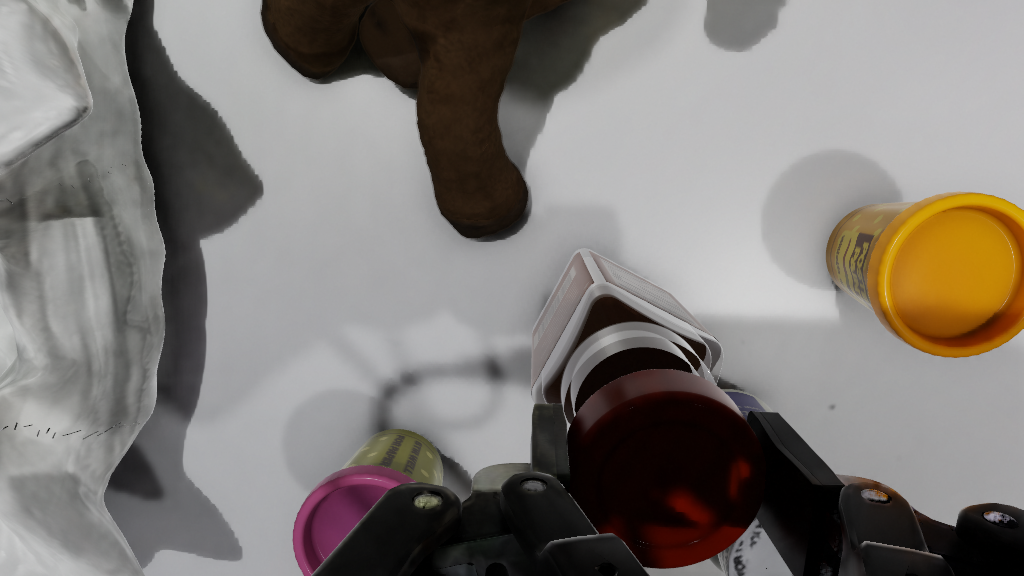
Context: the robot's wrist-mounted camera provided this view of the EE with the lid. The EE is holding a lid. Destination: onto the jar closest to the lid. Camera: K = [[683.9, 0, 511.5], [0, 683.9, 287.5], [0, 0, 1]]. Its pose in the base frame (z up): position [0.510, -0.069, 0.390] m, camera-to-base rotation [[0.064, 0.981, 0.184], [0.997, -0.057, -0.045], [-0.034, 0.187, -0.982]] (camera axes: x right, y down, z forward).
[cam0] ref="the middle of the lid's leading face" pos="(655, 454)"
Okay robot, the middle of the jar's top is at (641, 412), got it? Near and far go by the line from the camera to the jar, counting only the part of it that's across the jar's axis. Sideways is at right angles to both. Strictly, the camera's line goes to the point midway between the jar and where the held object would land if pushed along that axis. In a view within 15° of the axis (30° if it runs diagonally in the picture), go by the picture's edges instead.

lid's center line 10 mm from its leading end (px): (664, 476)
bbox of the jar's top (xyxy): [563, 336, 720, 485]
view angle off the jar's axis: 22.7°
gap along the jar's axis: 4.7 mm
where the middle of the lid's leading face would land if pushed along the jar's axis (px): (652, 446)
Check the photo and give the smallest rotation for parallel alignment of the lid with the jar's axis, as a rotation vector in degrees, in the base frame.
[1, -5, 0]
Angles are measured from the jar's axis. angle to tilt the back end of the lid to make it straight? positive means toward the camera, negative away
+4.6°
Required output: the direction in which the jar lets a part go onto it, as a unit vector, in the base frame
[0.00, 0.00, -1.00]
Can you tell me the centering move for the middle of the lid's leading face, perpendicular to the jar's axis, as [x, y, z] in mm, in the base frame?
[-8.8, -2.4, 0.0]
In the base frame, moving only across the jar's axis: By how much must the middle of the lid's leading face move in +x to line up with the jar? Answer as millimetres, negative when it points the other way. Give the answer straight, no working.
-8.8
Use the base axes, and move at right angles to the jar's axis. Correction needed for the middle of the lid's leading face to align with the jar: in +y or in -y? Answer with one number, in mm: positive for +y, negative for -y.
-2.4
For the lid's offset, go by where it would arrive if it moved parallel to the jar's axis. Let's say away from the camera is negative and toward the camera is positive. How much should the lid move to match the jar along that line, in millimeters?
+9.1 mm
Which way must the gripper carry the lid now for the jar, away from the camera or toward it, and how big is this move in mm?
Toward the camera, 9.1 mm.
